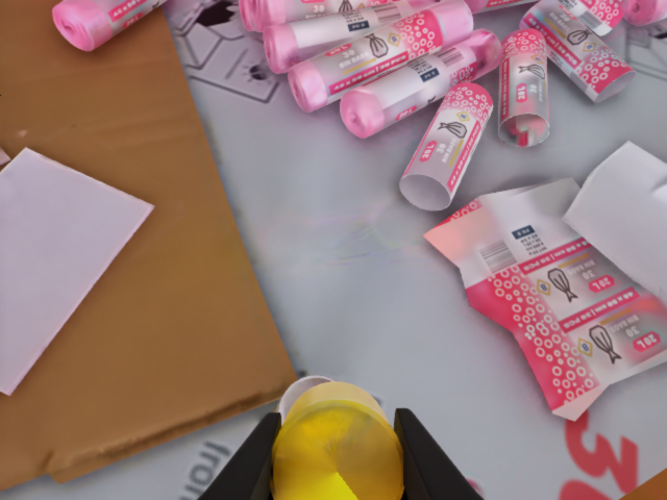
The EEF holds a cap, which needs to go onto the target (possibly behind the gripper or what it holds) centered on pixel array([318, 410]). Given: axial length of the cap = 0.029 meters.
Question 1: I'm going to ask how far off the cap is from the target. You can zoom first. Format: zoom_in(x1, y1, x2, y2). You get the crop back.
zoom_in(240, 290, 450, 500)
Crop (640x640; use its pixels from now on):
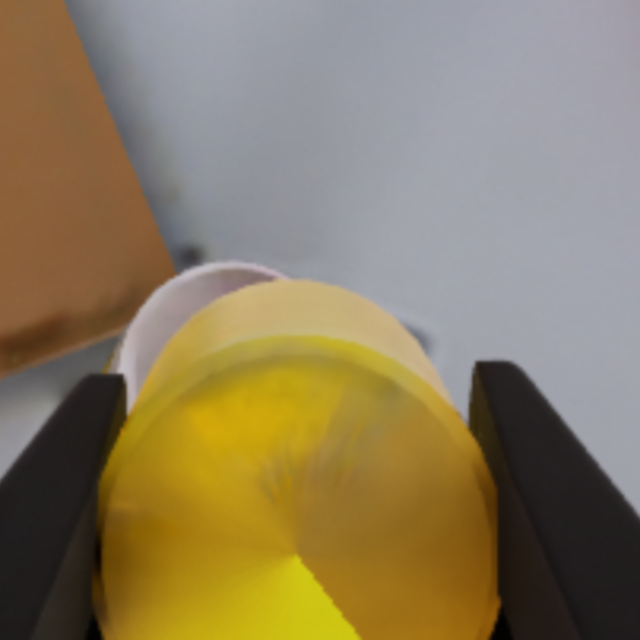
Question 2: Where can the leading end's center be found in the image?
(292, 444)
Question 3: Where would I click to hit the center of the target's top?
(238, 368)
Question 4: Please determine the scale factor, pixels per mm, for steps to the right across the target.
11.5
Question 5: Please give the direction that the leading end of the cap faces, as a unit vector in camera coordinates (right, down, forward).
[0.00, 0.14, 0.99]
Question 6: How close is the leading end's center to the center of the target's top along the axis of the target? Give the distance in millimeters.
Hard to tell from nearly end-on: about 0 to 11 mm. A look from the side would settle it.
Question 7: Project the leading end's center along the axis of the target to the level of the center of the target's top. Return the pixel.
(282, 456)
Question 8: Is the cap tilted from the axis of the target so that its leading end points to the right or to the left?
right
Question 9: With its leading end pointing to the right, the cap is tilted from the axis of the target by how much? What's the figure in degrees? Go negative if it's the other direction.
6
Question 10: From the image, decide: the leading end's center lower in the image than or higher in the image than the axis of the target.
lower
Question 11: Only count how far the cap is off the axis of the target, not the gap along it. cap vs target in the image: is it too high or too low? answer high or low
low
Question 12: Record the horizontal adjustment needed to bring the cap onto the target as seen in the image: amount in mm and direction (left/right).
4 mm left
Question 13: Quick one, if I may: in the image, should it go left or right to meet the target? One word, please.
left
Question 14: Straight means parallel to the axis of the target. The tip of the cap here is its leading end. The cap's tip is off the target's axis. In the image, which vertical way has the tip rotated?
Up
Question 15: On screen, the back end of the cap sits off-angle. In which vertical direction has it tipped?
Down
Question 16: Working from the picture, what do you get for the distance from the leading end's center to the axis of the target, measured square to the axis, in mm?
8 mm
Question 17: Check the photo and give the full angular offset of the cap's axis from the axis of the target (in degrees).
21 degrees
